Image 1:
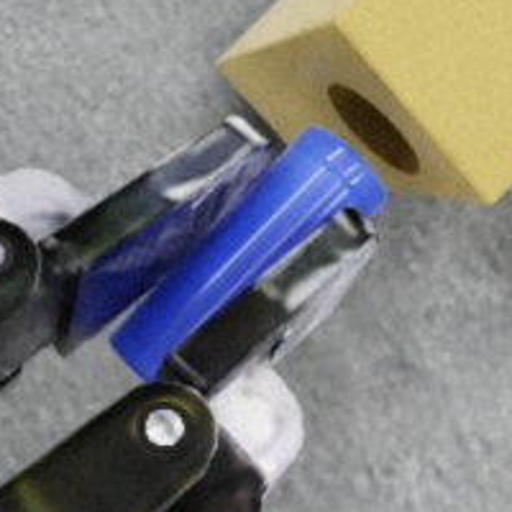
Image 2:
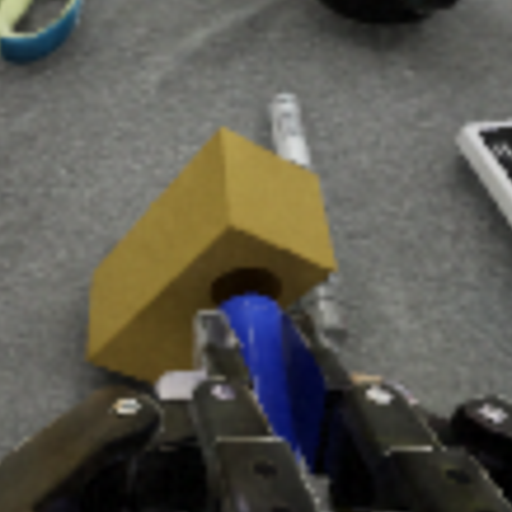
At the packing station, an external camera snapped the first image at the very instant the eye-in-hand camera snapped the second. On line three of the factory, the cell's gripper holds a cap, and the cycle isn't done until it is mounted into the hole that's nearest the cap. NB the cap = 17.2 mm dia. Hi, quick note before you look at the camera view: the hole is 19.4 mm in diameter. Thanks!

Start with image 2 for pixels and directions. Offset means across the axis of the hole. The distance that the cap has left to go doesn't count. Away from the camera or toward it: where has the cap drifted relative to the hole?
Away from it
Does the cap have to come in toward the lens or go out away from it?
in
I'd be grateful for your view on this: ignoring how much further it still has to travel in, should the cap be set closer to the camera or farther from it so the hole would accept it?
closer
